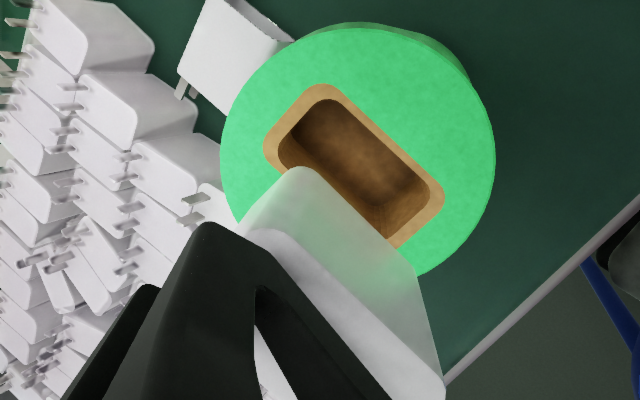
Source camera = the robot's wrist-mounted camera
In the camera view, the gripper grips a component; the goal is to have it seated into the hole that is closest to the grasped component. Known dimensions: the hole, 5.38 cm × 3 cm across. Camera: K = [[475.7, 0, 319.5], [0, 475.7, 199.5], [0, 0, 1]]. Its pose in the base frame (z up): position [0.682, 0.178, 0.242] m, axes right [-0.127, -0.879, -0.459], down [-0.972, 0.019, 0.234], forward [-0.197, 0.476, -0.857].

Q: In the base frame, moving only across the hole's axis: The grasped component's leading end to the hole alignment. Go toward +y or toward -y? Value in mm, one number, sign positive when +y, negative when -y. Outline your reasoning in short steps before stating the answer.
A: Move to the right ≈ 5.0 mm, along [-0.20, -0.90, -0.39]
Move away from the viewer ≈ -10.8 mm, along [-0.96, 0.26, -0.09]
y: 5.0 × -0.9 + -10.8 × 0.26 = -7.3 mm
=> -7.3
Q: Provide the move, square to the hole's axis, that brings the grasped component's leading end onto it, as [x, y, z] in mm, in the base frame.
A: [9.4, -7.3, -1.0]
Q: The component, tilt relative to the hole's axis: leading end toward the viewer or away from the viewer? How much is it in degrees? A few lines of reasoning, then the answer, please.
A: Leading end at (331, 249)
30 mm back along its center line: (324, 299)
If it were straight, that would be at (324, 311)
The difference has a component of 11.8 px toward the viewer
At about 3.59 px/mm, that's 11.8 / 3.59 = 3.3 mm
Its rear end leans asin(3.3 / 30) = 6° that way, so its leading end points away from the viewer
=> 6° away
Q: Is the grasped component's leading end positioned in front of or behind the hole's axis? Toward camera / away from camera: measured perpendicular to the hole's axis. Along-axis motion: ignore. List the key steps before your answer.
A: Leading end at (331, 249), hole at (354, 173)
Gap along the axis ≈ 36.9 mm
Pushed straight in, it lands at (337, 200)
Its miss has a component of 28.1 px away from the viewer
Scale that way ≈ 2.61 px/mm
Offset = 28.1 / 2.61 = 10.8 mm
=> behind
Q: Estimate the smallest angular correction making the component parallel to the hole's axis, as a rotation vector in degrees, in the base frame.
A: [-1, -6, -2]
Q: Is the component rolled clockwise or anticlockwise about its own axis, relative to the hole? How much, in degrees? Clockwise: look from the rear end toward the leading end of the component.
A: 2° clockwise
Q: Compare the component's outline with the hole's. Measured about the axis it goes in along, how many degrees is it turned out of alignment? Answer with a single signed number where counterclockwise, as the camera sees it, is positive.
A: -2 degrees
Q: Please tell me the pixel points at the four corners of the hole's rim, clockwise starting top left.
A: (326, 90), (438, 194), (378, 247), (269, 153)
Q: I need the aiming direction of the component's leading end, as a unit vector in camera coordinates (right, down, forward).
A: [0.08, -0.28, 0.96]
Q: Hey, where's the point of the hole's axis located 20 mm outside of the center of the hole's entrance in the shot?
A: (353, 195)
